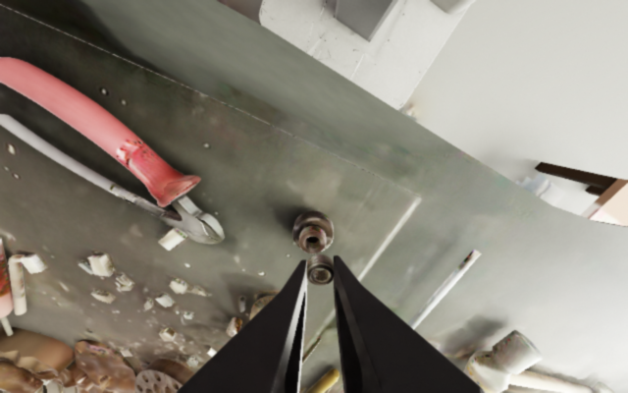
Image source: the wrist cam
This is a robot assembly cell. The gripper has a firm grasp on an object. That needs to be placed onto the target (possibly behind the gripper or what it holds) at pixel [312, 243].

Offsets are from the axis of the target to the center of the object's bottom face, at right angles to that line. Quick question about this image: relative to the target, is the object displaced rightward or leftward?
It's displaced rightward.
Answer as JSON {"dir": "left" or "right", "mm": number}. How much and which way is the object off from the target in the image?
{"dir": "right", "mm": 5.1}
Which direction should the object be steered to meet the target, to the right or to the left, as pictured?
It should be steered to the left.
